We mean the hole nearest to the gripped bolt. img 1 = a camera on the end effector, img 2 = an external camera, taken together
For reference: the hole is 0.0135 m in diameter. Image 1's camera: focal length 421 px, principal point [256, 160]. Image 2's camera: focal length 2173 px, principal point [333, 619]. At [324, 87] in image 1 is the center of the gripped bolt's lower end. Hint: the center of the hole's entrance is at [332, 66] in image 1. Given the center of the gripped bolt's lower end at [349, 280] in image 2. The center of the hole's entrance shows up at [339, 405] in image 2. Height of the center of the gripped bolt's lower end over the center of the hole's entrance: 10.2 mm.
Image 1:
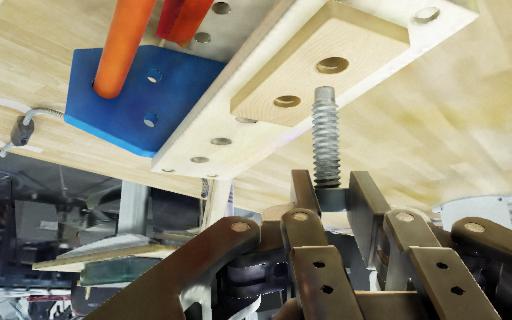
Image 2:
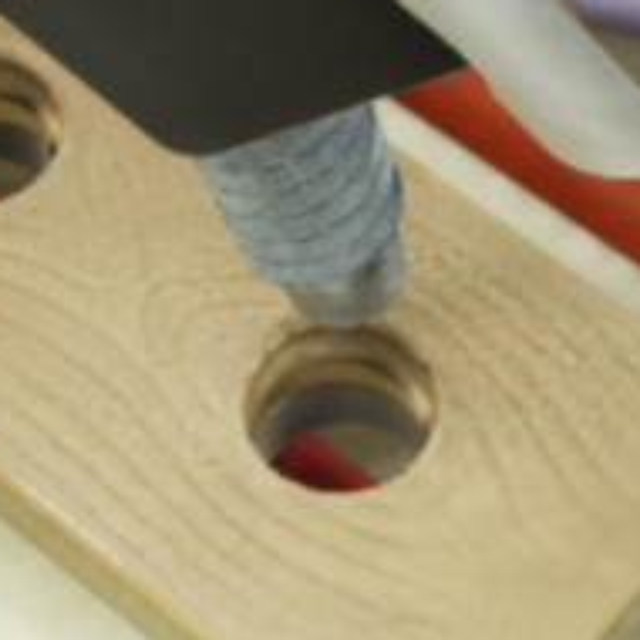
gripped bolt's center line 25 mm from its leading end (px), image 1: [326, 147]
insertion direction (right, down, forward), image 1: [-0.02, -0.94, 0.33]
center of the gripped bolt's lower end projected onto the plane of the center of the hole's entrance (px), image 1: [322, 66]
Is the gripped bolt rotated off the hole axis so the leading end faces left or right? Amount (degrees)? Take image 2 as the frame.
15° right
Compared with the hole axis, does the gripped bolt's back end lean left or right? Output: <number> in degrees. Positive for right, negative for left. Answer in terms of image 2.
-15
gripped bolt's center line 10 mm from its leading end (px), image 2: [311, 194]
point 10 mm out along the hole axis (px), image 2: [340, 335]
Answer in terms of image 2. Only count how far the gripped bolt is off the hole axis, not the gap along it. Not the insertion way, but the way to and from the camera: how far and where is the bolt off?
4.2 mm too far from the camera
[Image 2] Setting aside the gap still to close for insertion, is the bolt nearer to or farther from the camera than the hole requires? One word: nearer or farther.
farther
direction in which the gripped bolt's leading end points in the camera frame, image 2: [0.25, 0.41, 0.88]
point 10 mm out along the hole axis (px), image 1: [334, 87]
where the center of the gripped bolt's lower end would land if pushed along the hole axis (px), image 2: [348, 354]
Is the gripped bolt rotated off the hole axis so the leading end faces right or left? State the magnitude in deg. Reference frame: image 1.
3° right
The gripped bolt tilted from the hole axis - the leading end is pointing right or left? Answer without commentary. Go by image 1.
right
